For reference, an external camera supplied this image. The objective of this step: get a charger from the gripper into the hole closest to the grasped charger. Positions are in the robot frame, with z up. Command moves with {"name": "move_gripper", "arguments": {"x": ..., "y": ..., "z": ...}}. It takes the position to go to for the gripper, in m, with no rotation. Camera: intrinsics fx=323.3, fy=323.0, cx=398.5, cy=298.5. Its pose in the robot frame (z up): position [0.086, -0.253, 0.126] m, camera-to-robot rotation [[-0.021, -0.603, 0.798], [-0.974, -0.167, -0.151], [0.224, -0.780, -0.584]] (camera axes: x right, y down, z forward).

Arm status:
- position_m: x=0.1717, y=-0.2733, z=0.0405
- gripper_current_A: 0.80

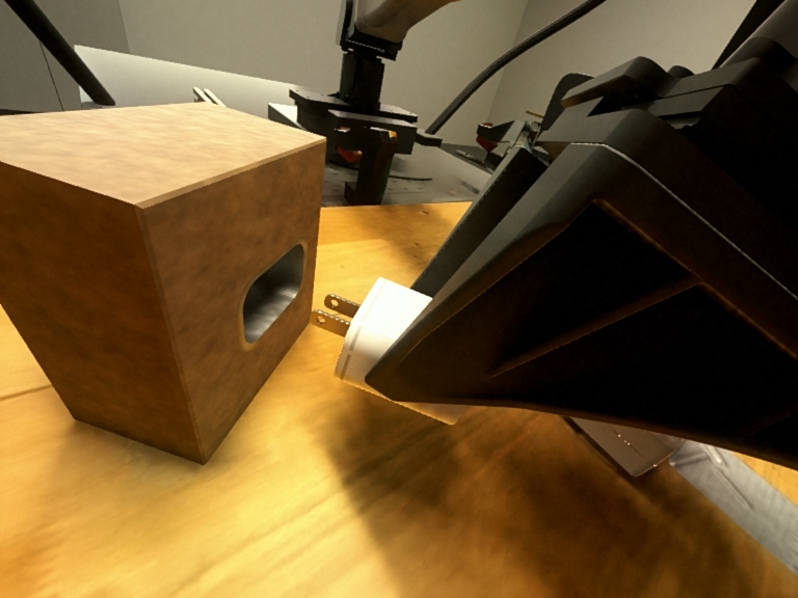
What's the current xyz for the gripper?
x=0.1717, y=-0.2733, z=0.0405

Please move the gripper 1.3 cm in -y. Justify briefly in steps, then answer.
Now at x=0.1717, y=-0.2733, z=0.0405
Move by x=0.0000, y=-0.0130, z=0.0000
x: 0.1717 + 0.0000 = 0.1717
y: -0.2733 - 0.0130 = -0.2863
z: 0.0405 + 0.0000 = 0.0405
=> {"name": "move_gripper", "arguments": {"x": 0.1717, "y": -0.2863, "z": 0.0405}}
